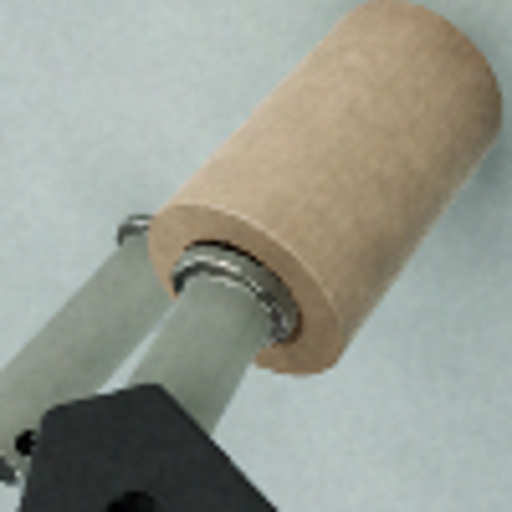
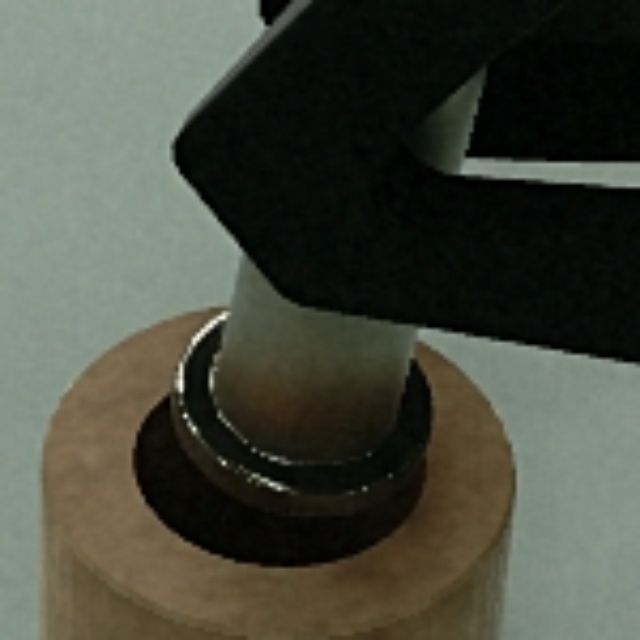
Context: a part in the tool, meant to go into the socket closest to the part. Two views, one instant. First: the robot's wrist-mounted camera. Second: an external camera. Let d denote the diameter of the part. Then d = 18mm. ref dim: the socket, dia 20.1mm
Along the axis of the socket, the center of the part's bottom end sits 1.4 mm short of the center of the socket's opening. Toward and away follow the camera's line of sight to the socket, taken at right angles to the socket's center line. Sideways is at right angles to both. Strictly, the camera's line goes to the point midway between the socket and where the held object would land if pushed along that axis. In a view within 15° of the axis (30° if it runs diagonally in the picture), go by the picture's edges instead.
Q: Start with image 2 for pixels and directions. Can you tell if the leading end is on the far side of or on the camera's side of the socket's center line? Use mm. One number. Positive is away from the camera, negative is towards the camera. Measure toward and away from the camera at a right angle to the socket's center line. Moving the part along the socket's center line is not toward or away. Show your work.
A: Image 2: leading end at (299, 420), socket at (280, 462)
Image 1: leading end at (238, 290), socket at (241, 294)
Let g be the gap along the axis, d the offset away from image 2's camera, and s the offset to the right in image 2
s ≈ 1.2 mm
In image 2 it looks 3.0 mm out along the axis: 0.71 g + 0.71 d = 3.0
In image 1 it looks -0.2 mm out along the axis: 0.86 g - 0.4 d - 0.31 s = -0.2
Solving: g = 1.5 mm, d = 2.7 mm
Answer: 2.7
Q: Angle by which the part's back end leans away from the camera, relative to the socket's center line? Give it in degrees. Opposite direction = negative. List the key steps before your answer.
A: Leading end at (299, 420)
10 mm back along its center line: (322, 326)
If it were straight, that would be at (305, 315)
The difference has a component of 9.0 px towards the camera
At about 10.15 px/mm, that's 9.0 / 10.15 = 0.9 mm
Its back end leans asin(0.9 / 10) = 5° that way, so its leading end points away from the camera
Answer: -5
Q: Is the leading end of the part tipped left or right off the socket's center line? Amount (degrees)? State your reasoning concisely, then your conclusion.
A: Leading end at (299, 420)
10 mm back along its center line: (322, 326)
If it were straight, that would be at (305, 315)
The difference has a component of 17.2 px right
At about 14.8 px/mm, that's 17.2 / 14.8 = 1.2 mm
Its back end leans asin(1.2 / 10) = 7° that way, so its leading end points left
Answer: Left, 7°
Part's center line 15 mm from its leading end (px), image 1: (187, 377)
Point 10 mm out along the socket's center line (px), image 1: (200, 344)
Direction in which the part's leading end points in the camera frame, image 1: [0.40, -0.76, 0.51]
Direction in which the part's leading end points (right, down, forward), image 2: [-0.23, 0.62, 0.75]
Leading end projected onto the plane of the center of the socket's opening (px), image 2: (298, 435)
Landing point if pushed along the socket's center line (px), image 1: (244, 283)
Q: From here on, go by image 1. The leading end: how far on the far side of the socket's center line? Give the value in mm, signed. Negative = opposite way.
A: -2.9
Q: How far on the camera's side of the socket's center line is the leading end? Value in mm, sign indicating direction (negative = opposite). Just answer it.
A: 2.9
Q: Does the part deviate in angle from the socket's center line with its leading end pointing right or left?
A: Left
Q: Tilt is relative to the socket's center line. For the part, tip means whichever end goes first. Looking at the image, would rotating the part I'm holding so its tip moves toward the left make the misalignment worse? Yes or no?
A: Yes
